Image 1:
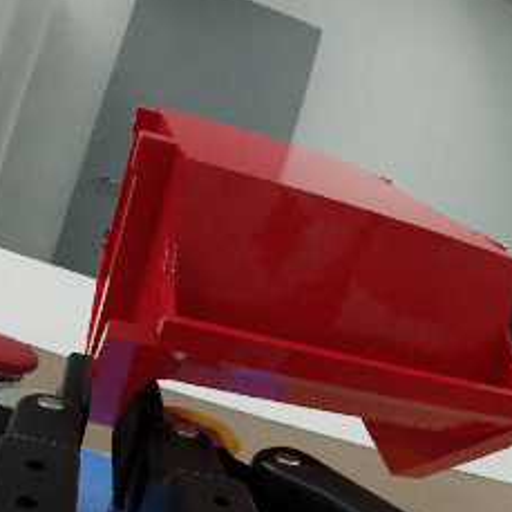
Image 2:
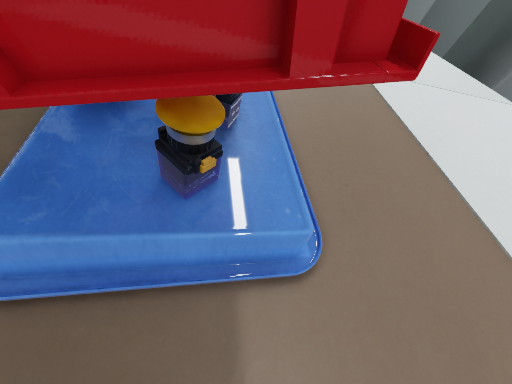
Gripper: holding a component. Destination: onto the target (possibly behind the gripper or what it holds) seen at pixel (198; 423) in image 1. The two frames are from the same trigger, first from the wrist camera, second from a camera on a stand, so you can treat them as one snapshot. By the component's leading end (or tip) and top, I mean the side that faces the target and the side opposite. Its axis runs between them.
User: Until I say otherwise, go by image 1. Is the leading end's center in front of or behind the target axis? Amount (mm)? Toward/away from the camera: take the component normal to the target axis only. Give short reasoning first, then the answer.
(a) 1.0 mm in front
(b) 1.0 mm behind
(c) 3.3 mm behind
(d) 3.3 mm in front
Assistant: Image 1: leading end at (230, 343), target at (198, 423)
Image 2: leading end at (198, 39), target at (191, 103)
Let g be the gap along the axis, d the offset away from image 1's camera, and s the offset to the right in image 1
s ≈ 0.7 mm
In image 1 it looks 33.1 mm out along the axis: 0.95 g + 0.31 d = 33.1
In image 2 it looks 2.9 mm across the axis (right is positive): 0.94 d - 0.33 s = 2.9
Solving: g = 33.8 mm, d = 3.3 mm
Answer: c

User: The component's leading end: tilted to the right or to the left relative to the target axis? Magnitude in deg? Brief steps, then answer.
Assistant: Leading end at (230, 343)
50 mm back along its center line: (271, 222)
If it were straight, that would be at (273, 220)
The difference has a component of 0.8 px to the left
At about 2.67 px/mm, that's 0.8 / 2.67 = 0.3 mm
Its top leans asin(0.3 / 50) = 0° that way
Answer: 0 degrees

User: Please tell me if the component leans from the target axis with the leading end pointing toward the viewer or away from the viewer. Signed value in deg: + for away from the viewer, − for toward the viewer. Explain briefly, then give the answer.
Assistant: If it were straight, the component would be seen about 80° from end-on
It's seen about 66° from end-on
Its top leans 80 - 66 = 14° toward the viewer, so its leading end points away from the viewer
Answer: 14

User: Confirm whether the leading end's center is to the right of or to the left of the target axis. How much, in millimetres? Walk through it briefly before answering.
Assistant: Leading end at (230, 343), target at (198, 423)
Gap along the axis ≈ 33.7 mm
Pushed straight on, it lands at (200, 421)
Its miss has a component of 1.7 px to the right
Scale that way ≈ 2.5 px/mm
Offset = 1.7 / 2.5 = 0.7 mm
Answer: right, 0.7 mm
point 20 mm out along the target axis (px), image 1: (216, 377)
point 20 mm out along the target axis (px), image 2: (191, 67)
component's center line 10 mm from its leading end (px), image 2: (193, 11)
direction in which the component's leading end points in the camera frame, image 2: [0.00, 0.64, 0.77]
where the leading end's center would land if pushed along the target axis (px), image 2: (196, 105)

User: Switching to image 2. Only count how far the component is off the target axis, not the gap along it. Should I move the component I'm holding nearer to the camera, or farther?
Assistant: I should move it farther.

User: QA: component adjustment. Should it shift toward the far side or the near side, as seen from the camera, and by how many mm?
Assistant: Far side, 1.7 mm
